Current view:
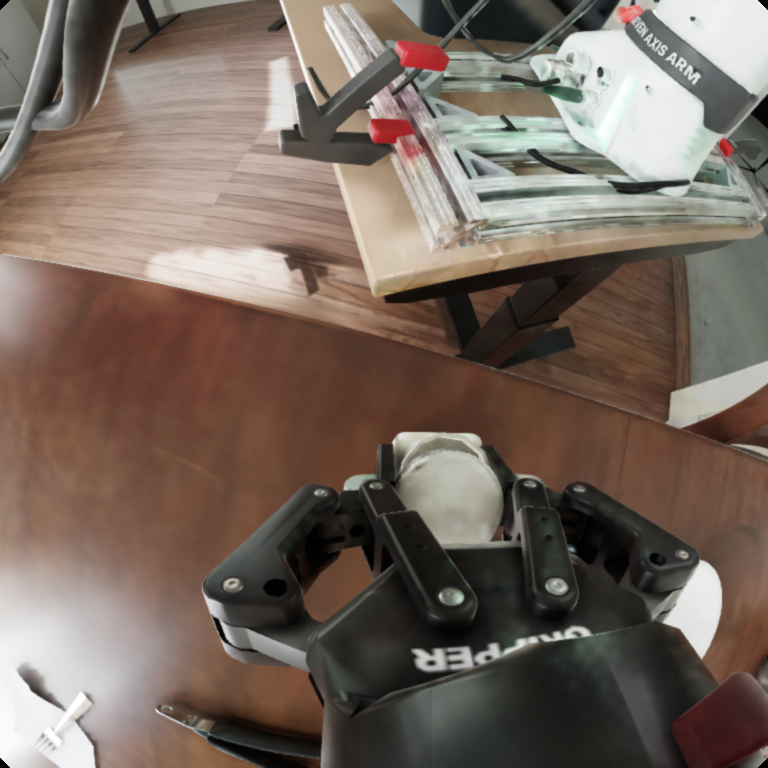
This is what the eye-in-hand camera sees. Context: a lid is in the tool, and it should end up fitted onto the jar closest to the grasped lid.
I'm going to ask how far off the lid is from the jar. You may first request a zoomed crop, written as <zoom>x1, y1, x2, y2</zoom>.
<zoom>360, 380, 570, 590</zoom>
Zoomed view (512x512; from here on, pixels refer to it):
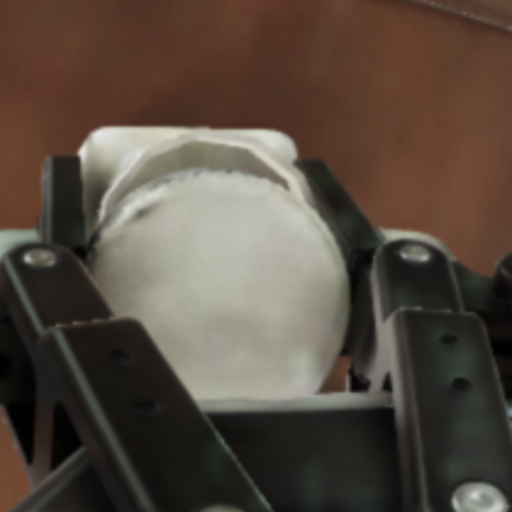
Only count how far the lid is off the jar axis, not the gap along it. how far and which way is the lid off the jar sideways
1.1 mm left
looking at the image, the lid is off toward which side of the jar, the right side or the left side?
the left side
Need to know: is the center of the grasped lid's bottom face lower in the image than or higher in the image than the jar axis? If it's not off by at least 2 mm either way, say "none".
Lower
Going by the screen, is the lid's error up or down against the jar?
The error is down on the screen.
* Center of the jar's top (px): (213, 244)
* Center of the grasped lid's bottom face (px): (209, 303)
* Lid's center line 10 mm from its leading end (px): (220, 311)
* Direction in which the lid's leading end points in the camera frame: [-0.01, 0.20, 0.98]
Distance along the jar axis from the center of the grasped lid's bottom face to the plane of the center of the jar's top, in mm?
Unclear when looking along the axis: roughly 0 to 13 mm. A look from the side would settle it.
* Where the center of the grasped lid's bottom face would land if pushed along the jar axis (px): (206, 301)
